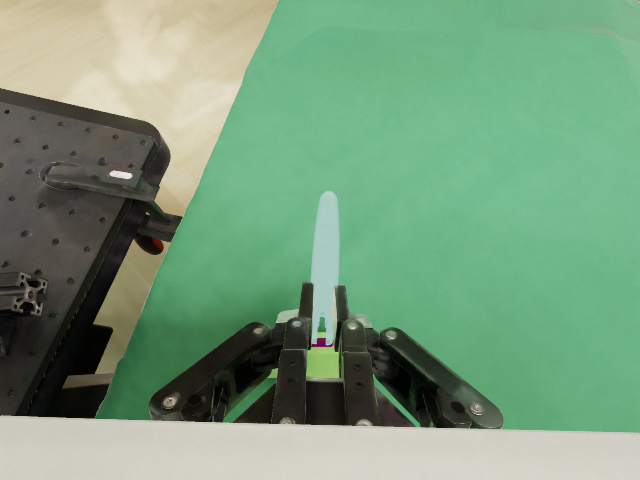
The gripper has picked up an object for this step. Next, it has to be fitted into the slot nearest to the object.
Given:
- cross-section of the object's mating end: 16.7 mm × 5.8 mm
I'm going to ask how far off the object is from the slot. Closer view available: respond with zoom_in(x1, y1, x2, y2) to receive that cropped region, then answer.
zoom_in(240, 270, 370, 400)
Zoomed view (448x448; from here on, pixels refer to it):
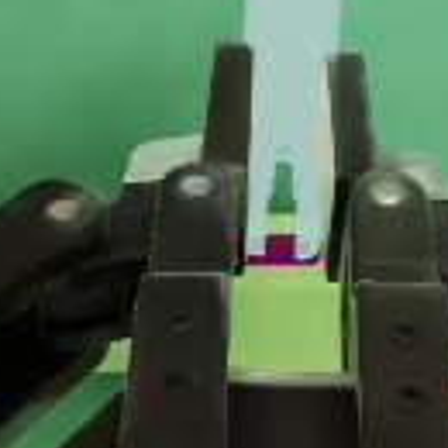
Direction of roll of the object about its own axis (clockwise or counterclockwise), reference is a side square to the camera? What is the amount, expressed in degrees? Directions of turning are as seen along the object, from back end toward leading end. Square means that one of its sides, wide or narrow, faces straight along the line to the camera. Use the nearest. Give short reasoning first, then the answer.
Across its leading end, its midline runs from (241, 242) to (319, 249)
Square to the camera, that would run from (240, 243) to (319, 248)
So it's rolled about 2° clockwise
So: clockwise, 2°
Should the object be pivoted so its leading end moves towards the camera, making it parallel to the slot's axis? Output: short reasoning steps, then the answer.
If it were straight, the object would be seen about 32° from end-on
It's seen about 41° from end-on
Its back end leans 41 - 32 = 9° away from the camera, so its leading end points towards the camera
So: no
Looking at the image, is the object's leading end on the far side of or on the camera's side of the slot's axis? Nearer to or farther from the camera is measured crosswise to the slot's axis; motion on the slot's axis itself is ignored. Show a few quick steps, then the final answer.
Leading end at (280, 246), slot at (278, 249)
Gap along the axis ≈ 11.1 mm
Pushed straight in, it lands at (278, 275)
Its miss has a component of 26.0 px towards the camera
Scale that way ≈ 4.21 px/mm
Offset = 26.0 / 4.21 = 6.2 mm
So: camera's side
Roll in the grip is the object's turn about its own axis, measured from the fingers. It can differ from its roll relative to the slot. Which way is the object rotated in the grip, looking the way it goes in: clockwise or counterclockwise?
clockwise
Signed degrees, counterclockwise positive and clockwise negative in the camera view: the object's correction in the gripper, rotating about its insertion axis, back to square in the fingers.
4°
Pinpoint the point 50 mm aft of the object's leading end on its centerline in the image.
(290, 55)
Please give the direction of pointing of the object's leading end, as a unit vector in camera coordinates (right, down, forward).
[-0.03, 0.85, 0.52]
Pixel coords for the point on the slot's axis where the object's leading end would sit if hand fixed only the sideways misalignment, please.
(280, 219)
